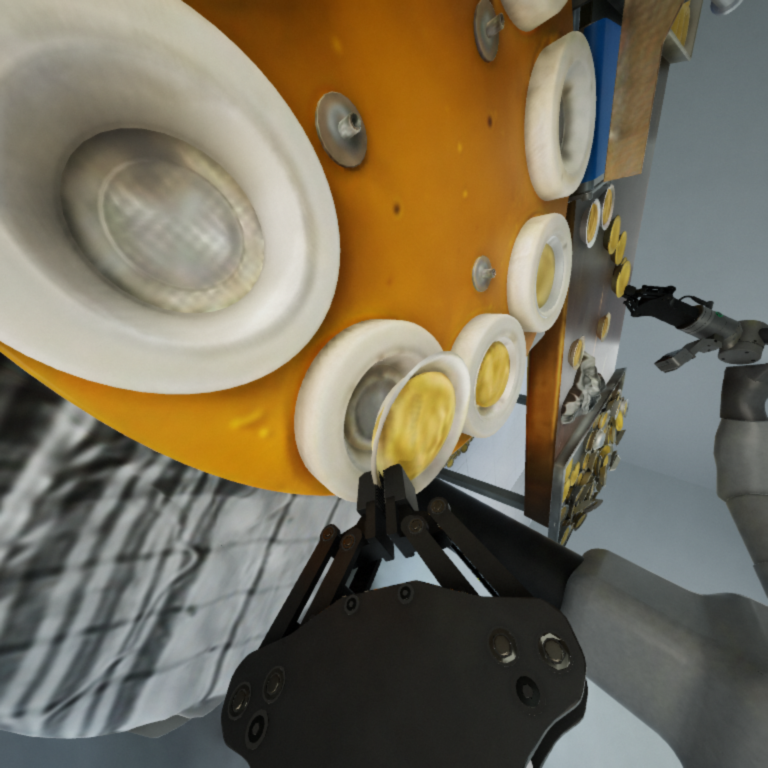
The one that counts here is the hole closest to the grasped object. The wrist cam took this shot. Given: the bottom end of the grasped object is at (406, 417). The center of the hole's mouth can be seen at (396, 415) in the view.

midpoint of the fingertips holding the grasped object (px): (386, 467)
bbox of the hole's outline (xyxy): [344, 353, 434, 475]
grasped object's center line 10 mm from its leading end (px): (422, 425)
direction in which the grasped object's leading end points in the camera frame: [-0.71, -0.30, 0.64]
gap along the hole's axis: 13 mm
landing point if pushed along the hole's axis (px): (389, 410)
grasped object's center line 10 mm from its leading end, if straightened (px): (421, 423)
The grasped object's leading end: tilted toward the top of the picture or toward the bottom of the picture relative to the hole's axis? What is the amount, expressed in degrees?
4 degrees up
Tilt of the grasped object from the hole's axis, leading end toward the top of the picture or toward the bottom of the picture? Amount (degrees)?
4 degrees up
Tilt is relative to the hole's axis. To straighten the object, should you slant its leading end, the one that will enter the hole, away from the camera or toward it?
away
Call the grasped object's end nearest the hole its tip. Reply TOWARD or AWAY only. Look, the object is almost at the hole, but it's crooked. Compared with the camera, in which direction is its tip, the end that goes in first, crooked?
TOWARD
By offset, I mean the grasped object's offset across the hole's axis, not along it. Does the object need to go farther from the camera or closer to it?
Farther from the camera, by 7 mm.
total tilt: 7 degrees
